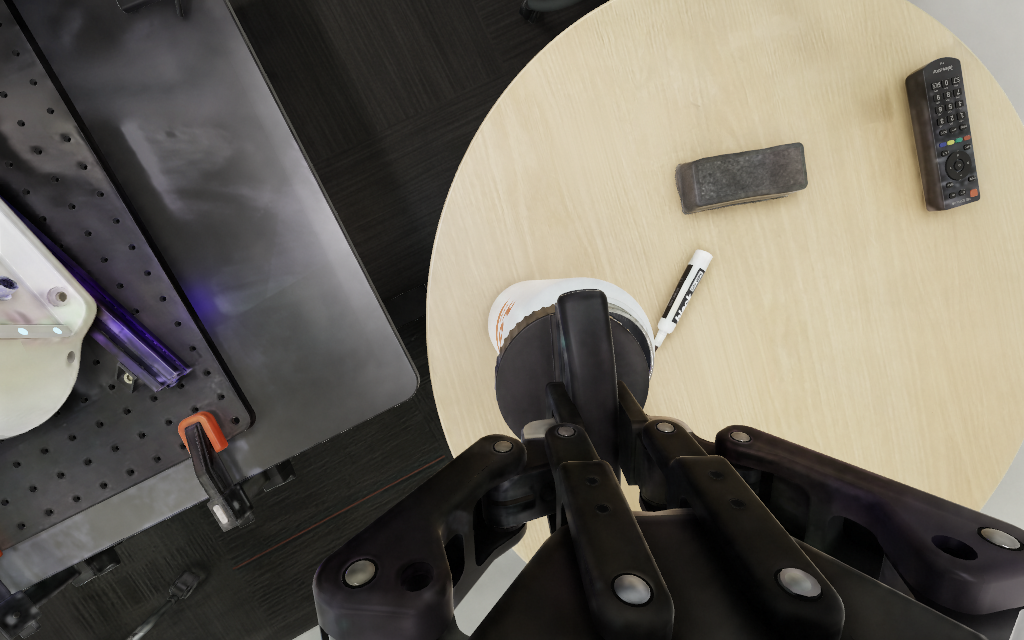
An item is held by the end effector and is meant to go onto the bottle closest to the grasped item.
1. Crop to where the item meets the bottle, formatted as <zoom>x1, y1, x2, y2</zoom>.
<zoom>390, 170, 690, 470</zoom>
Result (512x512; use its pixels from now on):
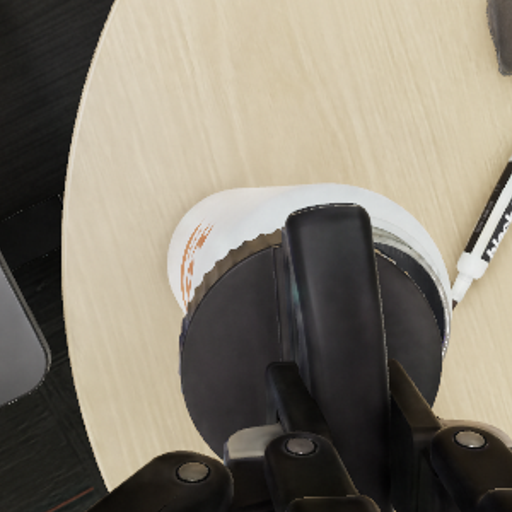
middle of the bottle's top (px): (362, 328)
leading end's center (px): (298, 343)
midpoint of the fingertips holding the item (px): (331, 399)
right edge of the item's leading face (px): (417, 343)
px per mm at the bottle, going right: 3.1
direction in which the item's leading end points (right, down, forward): [-0.04, -0.18, 0.98]
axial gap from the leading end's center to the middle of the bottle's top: 15.9 mm
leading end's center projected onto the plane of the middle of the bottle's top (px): (286, 333)
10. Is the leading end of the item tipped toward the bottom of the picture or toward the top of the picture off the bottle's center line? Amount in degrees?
up, 6 degrees
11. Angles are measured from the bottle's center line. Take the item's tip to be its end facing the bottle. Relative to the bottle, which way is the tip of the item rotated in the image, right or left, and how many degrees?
Right, 4 degrees
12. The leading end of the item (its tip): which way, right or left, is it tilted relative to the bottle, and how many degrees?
Right, 4°
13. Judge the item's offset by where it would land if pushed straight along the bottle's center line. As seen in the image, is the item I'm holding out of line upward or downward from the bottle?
downward
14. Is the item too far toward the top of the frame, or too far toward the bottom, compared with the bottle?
Too far toward the bottom
